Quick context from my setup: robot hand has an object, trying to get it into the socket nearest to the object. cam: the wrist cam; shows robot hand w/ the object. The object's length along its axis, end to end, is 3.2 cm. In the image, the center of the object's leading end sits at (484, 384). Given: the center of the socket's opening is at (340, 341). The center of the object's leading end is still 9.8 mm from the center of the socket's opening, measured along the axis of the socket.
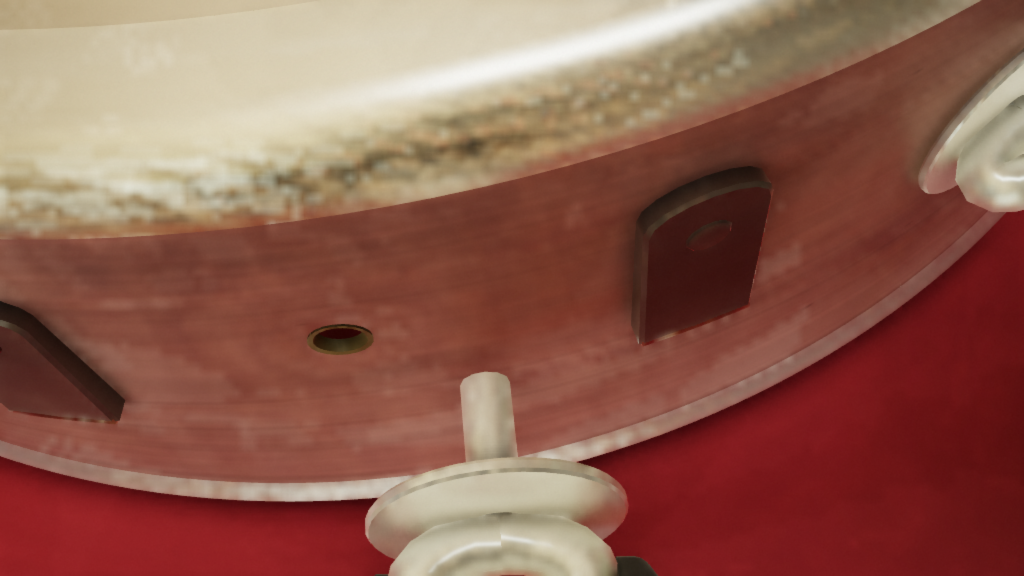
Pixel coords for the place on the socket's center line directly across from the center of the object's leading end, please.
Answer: (342, 417)

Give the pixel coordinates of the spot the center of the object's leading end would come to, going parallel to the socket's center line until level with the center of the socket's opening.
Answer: (477, 306)

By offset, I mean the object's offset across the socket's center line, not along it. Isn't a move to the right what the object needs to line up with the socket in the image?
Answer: No

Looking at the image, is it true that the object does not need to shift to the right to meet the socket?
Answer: Yes

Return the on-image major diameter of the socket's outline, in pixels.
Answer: 53 px

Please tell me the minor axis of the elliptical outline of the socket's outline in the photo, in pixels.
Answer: 22 px

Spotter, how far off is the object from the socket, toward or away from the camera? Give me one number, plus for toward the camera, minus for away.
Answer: +7 mm

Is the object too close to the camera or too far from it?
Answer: Too close

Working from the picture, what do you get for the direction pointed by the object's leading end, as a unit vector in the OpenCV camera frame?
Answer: [-0.10, -0.83, 0.55]

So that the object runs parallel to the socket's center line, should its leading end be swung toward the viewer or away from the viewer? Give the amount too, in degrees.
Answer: toward, 6°

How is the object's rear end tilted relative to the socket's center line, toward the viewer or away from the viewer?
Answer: toward
